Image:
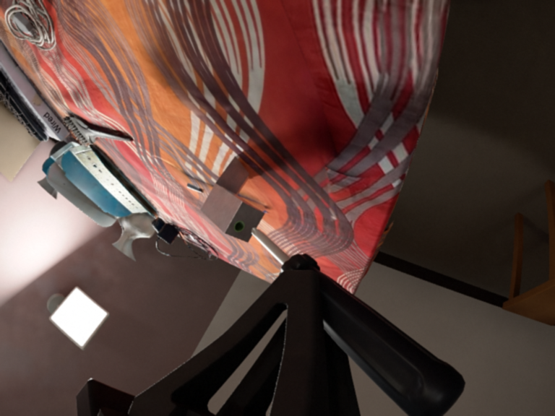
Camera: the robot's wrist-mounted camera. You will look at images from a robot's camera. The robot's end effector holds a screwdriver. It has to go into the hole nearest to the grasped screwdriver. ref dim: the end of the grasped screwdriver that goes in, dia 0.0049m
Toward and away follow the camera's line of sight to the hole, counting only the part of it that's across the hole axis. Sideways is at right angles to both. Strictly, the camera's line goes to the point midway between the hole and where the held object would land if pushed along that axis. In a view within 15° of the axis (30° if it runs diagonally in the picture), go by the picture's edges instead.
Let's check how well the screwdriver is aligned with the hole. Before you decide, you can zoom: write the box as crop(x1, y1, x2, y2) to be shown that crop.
crop(210, 180, 310, 280)
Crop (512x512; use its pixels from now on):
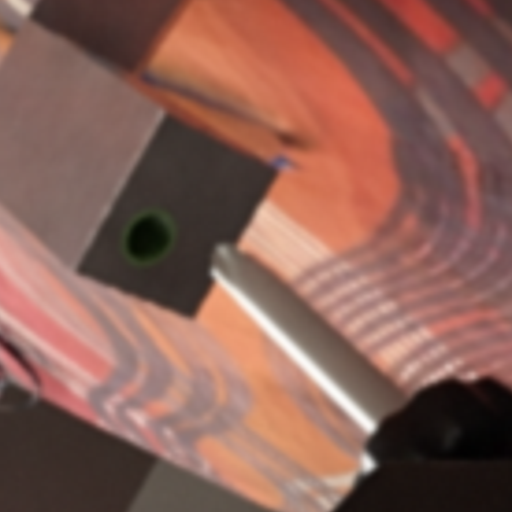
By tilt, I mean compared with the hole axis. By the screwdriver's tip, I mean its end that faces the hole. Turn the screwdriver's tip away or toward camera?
toward
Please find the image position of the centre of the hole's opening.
(148, 237)
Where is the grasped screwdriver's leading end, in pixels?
(219, 250)
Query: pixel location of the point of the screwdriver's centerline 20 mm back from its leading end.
(300, 329)
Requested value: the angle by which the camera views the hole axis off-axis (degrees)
38.2
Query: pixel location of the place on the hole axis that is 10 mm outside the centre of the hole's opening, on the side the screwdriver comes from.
(192, 273)
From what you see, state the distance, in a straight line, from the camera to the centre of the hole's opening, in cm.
16.1 cm
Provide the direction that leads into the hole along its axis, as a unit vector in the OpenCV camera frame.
[-0.58, -0.34, 0.74]
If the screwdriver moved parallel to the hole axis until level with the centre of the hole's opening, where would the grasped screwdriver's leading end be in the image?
(162, 206)
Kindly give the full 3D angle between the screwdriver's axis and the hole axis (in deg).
8.4
